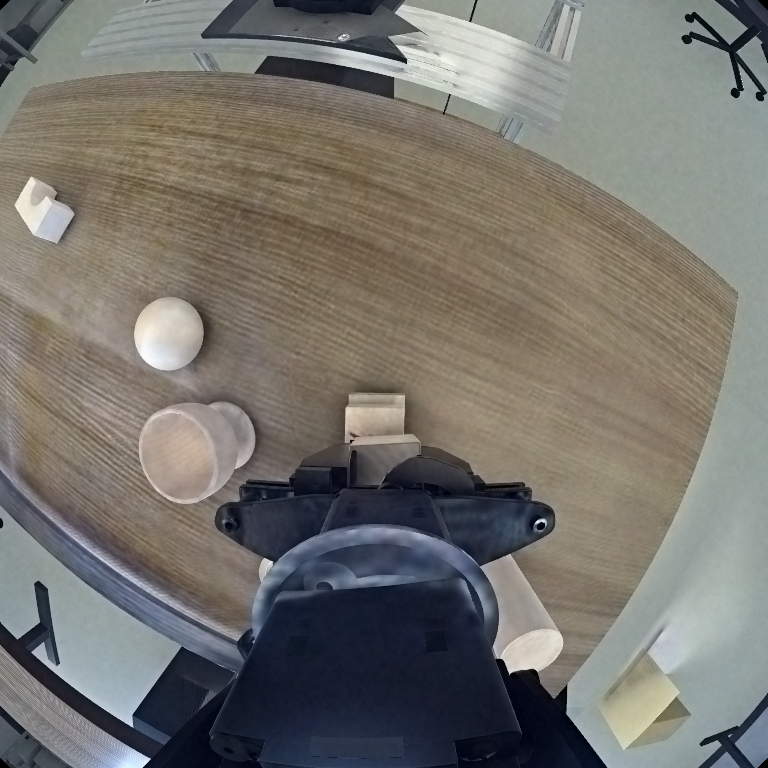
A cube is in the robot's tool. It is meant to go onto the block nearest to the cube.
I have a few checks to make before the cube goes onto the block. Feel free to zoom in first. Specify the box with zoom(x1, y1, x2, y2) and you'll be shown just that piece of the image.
zoom(290, 350, 490, 550)
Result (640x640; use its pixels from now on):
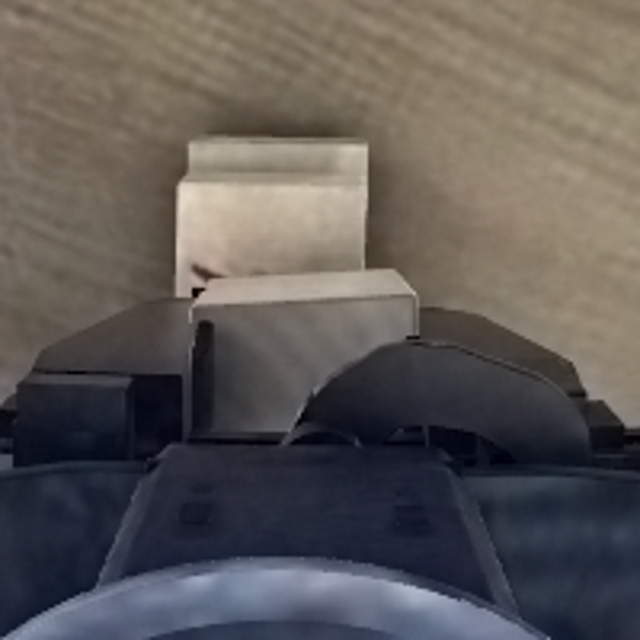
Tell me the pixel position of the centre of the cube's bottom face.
(302, 369)
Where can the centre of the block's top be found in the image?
(266, 374)
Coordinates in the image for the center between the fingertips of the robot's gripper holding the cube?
(305, 383)
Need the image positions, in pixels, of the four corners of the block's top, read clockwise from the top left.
(176, 178), (369, 185), (352, 553), (171, 545)
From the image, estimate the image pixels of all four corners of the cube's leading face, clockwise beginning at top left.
(205, 271), (396, 269), (398, 462), (210, 465)
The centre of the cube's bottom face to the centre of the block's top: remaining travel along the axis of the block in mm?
3.5 mm
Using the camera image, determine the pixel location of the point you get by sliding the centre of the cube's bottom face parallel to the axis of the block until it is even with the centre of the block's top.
(302, 363)
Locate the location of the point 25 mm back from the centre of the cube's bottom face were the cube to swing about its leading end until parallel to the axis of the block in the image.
(300, 420)
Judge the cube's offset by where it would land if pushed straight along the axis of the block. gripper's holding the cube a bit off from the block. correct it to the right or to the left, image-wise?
to the left
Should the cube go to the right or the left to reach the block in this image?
The left
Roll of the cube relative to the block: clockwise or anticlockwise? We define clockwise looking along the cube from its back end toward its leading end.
anticlockwise
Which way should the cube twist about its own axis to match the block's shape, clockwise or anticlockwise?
clockwise
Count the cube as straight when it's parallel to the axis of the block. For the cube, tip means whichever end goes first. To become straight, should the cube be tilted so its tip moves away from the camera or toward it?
It should be tilted so its tip moves toward the camera.
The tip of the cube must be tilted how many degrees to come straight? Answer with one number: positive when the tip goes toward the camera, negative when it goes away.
+5°
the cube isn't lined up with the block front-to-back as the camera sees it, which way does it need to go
back, away from the camera
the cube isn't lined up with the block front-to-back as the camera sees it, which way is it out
forward, toward the camera
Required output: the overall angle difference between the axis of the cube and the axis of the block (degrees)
5°
